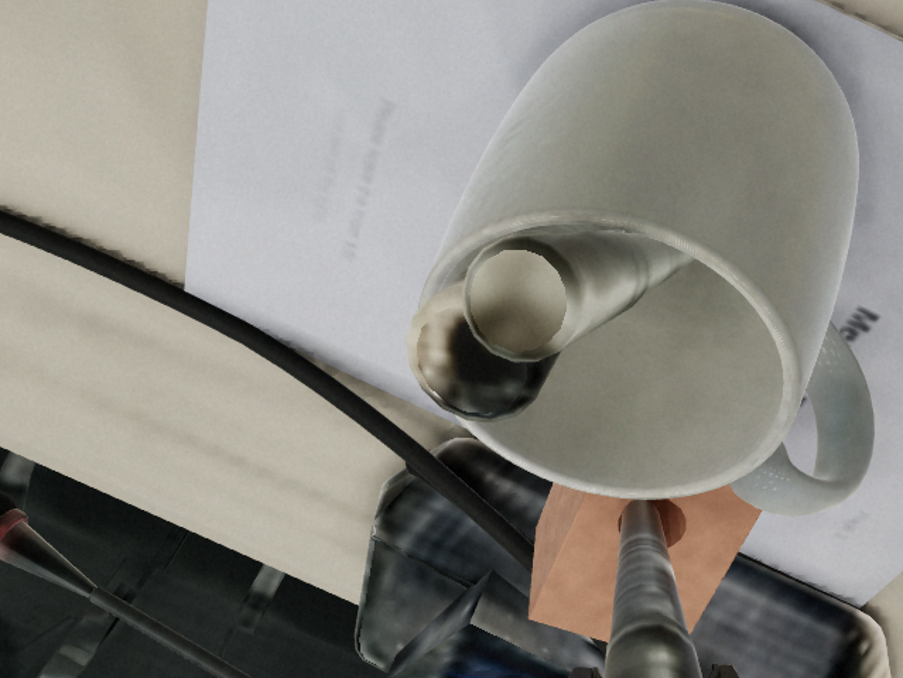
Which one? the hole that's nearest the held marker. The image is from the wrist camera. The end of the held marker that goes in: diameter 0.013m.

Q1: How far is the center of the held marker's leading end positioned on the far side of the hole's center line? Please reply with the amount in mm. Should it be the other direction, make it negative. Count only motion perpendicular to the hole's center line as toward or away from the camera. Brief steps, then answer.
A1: Leading end at (640, 513), hole at (652, 524)
Gap along the axis ≈ 3.9 mm
Pushed straight in, it lands at (639, 504)
Its miss has a component of 20.6 px towards the camera
Scale that way ≈ 2.87 px/mm
Offset = 20.6 / 2.87 = 7.2 mm
Final answer: -7.2
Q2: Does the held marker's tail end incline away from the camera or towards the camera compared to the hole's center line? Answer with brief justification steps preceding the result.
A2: Leading end at (640, 513)
50 mm back along its center line: (646, 599)
If it were straight, that would be at (648, 653)
The difference has a component of 46.9 px towards the camera
At about 3.29 px/mm, that's 46.9 / 3.29 = 14.3 mm
Its tail end leans asin(14.3 / 50) = 17° that way, so its leading end points away from the camera
Final answer: Towards
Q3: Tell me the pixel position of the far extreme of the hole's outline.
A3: (653, 551)
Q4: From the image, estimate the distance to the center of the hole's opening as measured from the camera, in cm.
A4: 28.2 cm
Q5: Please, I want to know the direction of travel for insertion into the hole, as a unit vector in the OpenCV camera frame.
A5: [0.05, -0.48, 0.88]
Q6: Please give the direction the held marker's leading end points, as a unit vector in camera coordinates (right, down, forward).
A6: [0.07, -0.21, 0.97]
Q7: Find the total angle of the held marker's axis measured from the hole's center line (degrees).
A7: 17 deg
